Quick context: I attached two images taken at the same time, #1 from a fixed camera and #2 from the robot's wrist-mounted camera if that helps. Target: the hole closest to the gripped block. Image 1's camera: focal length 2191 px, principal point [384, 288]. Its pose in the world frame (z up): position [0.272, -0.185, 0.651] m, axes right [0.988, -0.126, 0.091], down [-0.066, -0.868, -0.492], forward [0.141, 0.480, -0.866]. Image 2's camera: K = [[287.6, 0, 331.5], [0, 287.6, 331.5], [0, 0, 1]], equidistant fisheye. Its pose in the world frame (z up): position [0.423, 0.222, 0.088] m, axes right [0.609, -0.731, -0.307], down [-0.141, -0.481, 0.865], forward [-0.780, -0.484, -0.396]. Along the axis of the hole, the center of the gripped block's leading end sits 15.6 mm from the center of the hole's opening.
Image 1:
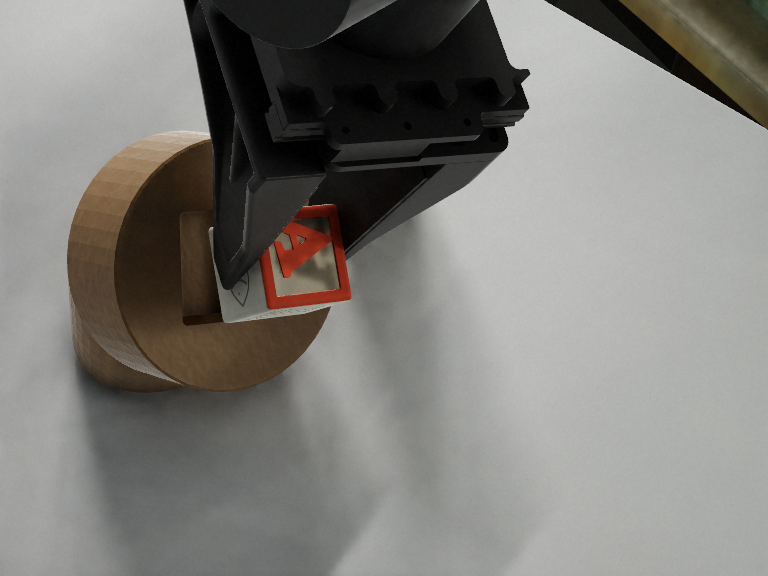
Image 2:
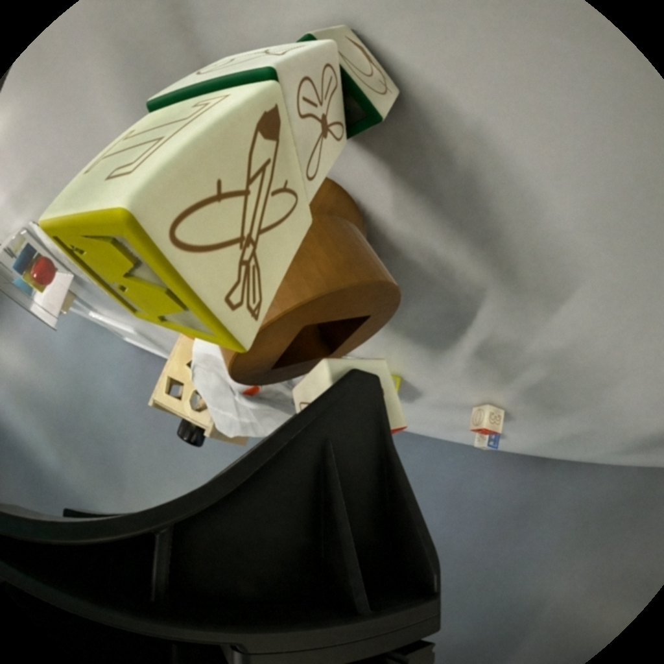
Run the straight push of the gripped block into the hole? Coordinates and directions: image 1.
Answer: No. Swing the gripped block's back end 14° down in the image and 4° away from the camera, pivoting on its leading end. Then push it straight in.
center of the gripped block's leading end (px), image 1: [256, 271]
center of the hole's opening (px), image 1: [231, 264]
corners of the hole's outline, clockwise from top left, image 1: [179, 212], [278, 204], [281, 315], [182, 327]
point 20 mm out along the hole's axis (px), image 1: [262, 271]
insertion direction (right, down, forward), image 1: [-0.54, -0.11, 0.83]
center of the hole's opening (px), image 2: [320, 343]
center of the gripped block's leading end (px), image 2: [337, 374]
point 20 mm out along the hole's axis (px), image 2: [341, 383]
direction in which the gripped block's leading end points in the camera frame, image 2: [-0.24, -0.84, 0.48]
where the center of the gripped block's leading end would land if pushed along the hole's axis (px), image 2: [321, 342]
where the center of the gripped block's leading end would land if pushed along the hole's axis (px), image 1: [232, 266]
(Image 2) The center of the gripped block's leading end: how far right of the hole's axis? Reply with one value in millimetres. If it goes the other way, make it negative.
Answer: 1
